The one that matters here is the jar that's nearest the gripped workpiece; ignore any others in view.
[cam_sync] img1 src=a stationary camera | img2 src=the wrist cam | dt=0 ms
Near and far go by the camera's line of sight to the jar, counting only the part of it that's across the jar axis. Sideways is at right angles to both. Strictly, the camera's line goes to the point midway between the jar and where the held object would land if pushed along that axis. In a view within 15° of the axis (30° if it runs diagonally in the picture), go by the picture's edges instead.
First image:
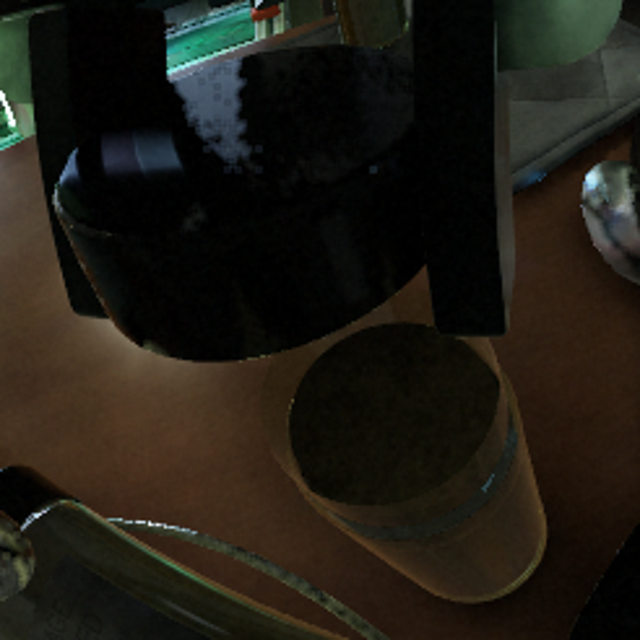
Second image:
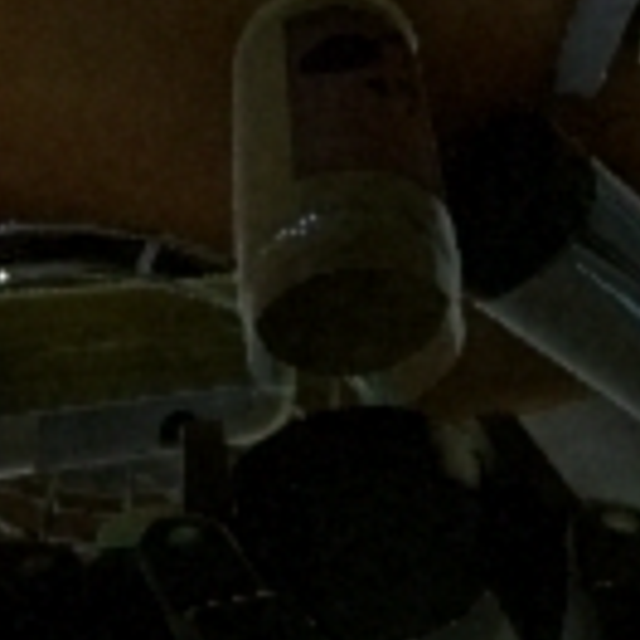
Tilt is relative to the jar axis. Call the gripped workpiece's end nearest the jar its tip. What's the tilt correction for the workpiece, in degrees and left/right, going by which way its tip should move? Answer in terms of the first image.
7° right

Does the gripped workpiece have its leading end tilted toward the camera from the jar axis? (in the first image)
Yes

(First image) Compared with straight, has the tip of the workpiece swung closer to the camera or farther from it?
closer

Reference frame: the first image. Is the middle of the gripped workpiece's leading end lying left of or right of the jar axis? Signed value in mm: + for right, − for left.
-2

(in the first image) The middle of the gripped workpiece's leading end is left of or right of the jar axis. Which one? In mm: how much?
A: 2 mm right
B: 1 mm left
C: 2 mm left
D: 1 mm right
C

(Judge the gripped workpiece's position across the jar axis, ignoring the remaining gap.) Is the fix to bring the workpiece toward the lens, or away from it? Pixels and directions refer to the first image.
Toward the lens, 3 mm.

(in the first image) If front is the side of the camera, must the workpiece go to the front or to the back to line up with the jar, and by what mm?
To the front, 3 mm.
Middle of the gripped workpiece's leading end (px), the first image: (268, 221)
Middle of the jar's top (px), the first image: (389, 411)
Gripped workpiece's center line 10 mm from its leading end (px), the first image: (245, 145)
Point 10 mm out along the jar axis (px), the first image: (372, 383)
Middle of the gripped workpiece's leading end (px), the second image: (352, 506)
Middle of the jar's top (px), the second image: (350, 312)
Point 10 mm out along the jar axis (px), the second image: (354, 352)
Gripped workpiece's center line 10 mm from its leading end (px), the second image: (360, 552)
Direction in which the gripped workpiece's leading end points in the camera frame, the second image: [-0.02, -0.71, 0.70]
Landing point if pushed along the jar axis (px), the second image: (333, 307)
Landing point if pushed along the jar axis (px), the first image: (372, 404)

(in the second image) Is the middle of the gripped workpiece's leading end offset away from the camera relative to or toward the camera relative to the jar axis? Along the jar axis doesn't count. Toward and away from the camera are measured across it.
Toward

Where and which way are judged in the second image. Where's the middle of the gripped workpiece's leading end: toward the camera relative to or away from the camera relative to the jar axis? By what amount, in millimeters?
Toward, 2 mm
